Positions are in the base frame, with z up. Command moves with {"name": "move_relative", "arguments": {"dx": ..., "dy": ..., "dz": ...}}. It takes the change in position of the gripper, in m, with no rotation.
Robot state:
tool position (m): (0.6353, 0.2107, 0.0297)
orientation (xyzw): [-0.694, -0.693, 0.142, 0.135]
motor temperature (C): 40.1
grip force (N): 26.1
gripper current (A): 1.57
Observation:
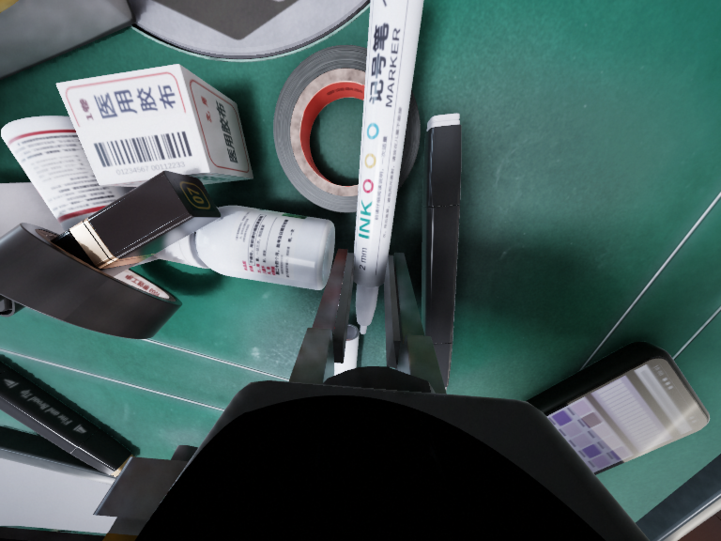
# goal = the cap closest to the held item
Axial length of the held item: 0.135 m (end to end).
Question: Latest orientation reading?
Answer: [-0.694, -0.693, 0.142, 0.135]
